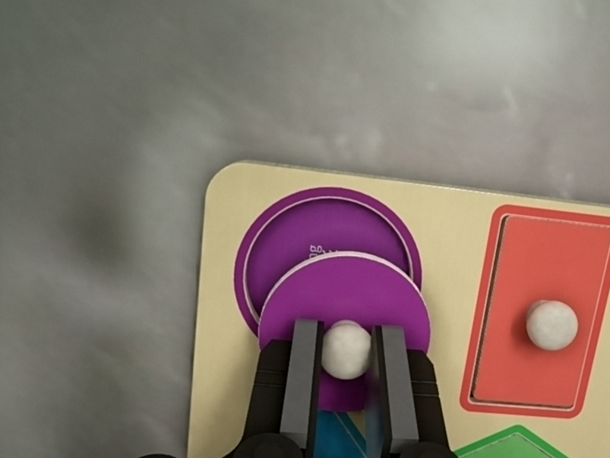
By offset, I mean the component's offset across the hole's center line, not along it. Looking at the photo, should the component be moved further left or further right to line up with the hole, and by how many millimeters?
Further left, 3 mm
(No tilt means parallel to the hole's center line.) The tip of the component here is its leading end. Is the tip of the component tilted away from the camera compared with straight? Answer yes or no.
no
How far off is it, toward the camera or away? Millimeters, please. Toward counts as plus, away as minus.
-11 mm
